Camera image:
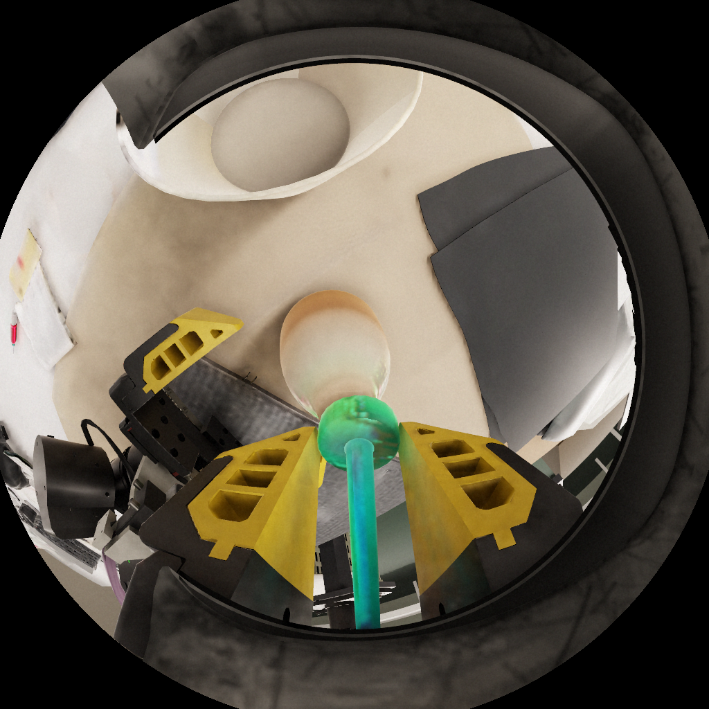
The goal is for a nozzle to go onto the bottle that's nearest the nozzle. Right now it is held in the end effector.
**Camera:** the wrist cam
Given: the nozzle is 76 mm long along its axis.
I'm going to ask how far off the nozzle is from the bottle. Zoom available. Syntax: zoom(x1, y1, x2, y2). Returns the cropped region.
zoom(230, 390, 530, 690)
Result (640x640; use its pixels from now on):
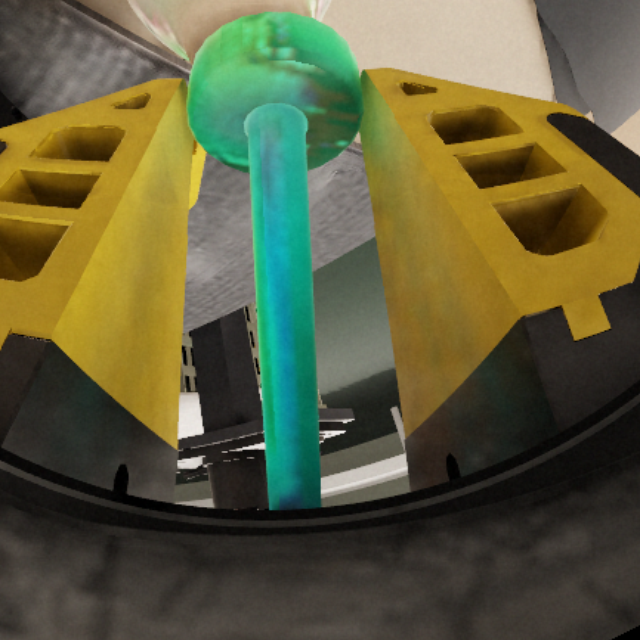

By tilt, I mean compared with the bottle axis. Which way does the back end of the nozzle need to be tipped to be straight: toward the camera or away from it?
The back end needs to be tipped away from the camera.

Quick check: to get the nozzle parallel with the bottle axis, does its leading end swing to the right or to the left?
Left

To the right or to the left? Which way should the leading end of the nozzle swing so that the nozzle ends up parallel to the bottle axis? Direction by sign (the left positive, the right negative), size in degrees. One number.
9

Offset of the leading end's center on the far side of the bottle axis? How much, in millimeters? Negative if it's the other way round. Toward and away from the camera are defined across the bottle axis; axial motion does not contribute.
2.4
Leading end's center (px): (274, 79)
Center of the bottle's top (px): (254, 57)
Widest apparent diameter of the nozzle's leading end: 167 px
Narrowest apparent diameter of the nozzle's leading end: 127 px
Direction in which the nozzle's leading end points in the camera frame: [0.00, -0.40, 0.92]
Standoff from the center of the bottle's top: 5.0 mm
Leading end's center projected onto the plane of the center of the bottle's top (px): (270, 62)
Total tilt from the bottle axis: 10°
